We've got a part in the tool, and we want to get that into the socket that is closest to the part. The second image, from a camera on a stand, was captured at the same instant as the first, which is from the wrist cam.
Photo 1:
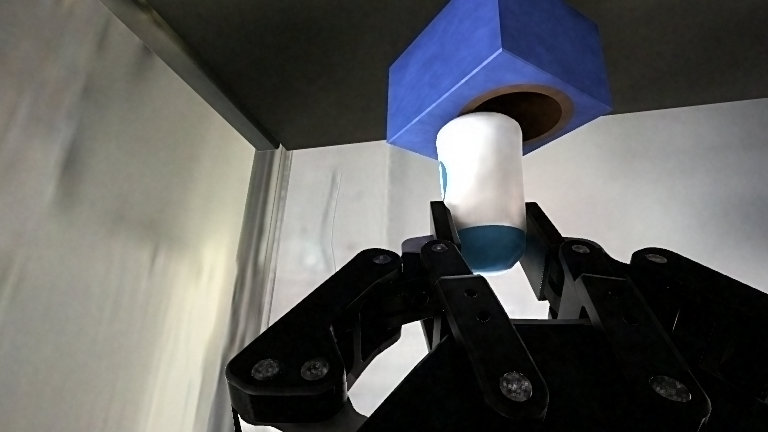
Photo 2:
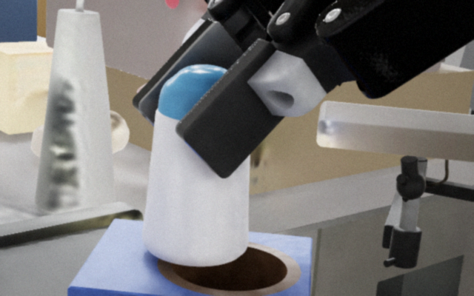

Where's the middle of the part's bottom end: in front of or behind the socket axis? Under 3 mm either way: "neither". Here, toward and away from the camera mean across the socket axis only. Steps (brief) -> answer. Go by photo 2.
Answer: Photo 2: leading end at [194, 247], socket at [229, 266]
Photo 1: leading end at [477, 132], socket at [512, 120]
Let g be the gap along the axis, d the offset away from photo 2's camera, and s the offset to the right in photo 2
s ≈ -11.4 mm
In photo 2 it looks 5.2 mm out along the axis: 0.92 g + 0.39 d + 0.01 s = 5.2
In photo 1 it looks 2.8 mm out along the axis: 0.84 g - 0.38 d - 0.39 s = 2.8
Solving: g = 2.0 mm, d = 8.8 mm
Answer: Behind

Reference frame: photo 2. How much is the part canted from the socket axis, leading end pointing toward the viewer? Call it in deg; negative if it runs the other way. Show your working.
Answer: Leading end at [194, 247]
50 mm back along its center line: [204, 98]
If it were straight, that would be at [203, 97]
The difference has a component of 0.8 px toward the viewer
At about 0.71 px/mm, that's 0.8 / 0.71 = 1.1 mm
Its tail end leans asin(1.1 / 50) = 1° that way, so its leading end points away from the viewer
Answer: -1

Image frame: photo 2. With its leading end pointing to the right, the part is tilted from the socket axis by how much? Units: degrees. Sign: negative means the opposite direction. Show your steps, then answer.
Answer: Leading end at [194, 247]
50 mm back along its center line: [204, 98]
If it were straight, that would be at [203, 97]
The difference has a component of 1.3 px to the right
At about 3.24 px/mm, that's 1.3 / 3.24 = 0.4 mm
Its tail end leans asin(0.4 / 50) = 0° that way
Answer: 0

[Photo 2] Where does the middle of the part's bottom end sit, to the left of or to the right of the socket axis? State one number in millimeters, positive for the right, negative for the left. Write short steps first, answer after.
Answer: Leading end at [194, 247], socket at [229, 266]
Gap along the axis ≈ 2.0 mm
Pushed straight in, it lands at [194, 253]
Its miss has a component of 35.7 px to the left
Scale that way ≈ 3.12 px/mm
Offset = 35.7 / 3.12 = 11.4 mm
Answer: -11.4
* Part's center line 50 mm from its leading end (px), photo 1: [486, 248]
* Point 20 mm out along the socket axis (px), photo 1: [516, 164]
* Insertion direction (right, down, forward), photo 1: [0.04, -0.93, 0.35]
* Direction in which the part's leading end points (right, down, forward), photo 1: [0.01, -0.94, 0.35]
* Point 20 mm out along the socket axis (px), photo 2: [233, 206]
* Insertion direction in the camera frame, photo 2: [-0.07, 0.96, 0.27]
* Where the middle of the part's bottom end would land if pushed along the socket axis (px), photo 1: [477, 128]
